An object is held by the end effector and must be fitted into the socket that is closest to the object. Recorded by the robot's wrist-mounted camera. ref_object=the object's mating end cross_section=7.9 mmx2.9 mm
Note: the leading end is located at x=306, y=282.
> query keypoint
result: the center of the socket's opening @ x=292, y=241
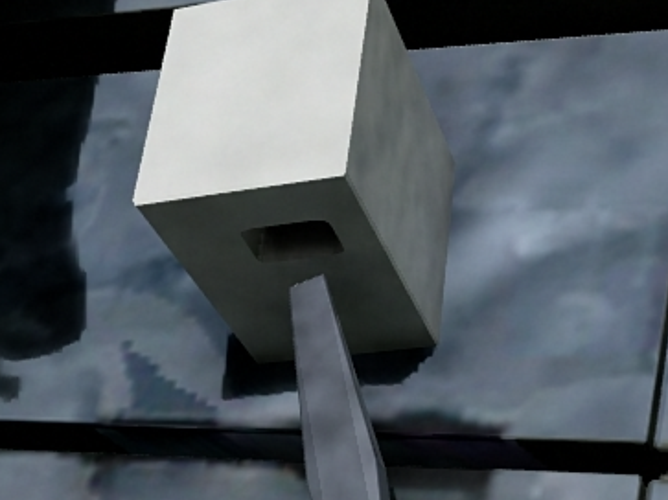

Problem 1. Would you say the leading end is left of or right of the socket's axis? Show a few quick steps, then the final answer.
Leading end at x=306, y=282, socket at x=292, y=241
Gap along the axis ≈ 4.2 mm
Pushed straight in, it lands at x=310, y=255
Its miss has a component of 20.0 px right
Scale that way ≈ 7.86 px/mm
Offset = 20.0 / 7.86 = 2.5 mm
=> Right
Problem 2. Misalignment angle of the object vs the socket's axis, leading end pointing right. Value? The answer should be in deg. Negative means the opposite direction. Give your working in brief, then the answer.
Leading end at x=306, y=282
20 mm back along its center line: x=332, y=408
If it were straight, that would be at x=287, y=418
The difference has a component of 42.8 px right
At about 8.31 px/mm, that's 42.8 / 8.31 = 5.2 mm
Its tail end leans asin(5.2 / 20) = 15° that way, so its leading end points left
=> -15
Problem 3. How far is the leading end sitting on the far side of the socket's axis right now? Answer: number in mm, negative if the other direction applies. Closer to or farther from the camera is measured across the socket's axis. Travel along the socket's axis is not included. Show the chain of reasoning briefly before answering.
Leading end at x=306, y=282, socket at x=292, y=241
Gap along the axis ≈ 4.2 mm
Pushed straight in, it lands at x=310, y=255
Its miss has a component of 10.1 px farther from the camera
Scale that way ≈ 4.6 px/mm
Offset = 10.1 / 4.6 = 2.2 mm
=> 2.2
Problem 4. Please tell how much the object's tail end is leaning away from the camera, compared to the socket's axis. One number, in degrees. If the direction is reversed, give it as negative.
-8
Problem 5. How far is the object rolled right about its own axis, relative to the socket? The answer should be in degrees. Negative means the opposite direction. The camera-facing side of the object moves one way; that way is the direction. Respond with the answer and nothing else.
-2
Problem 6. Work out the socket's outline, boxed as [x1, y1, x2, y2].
[237, 218, 347, 264]
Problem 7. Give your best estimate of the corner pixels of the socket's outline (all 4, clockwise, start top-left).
x=237, y=230, x=326, y=218, x=347, y=253, x=260, y=264
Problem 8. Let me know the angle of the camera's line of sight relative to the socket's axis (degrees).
54
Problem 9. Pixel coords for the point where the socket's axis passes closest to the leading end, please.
x=288, y=268
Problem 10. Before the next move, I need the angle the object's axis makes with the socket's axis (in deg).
17
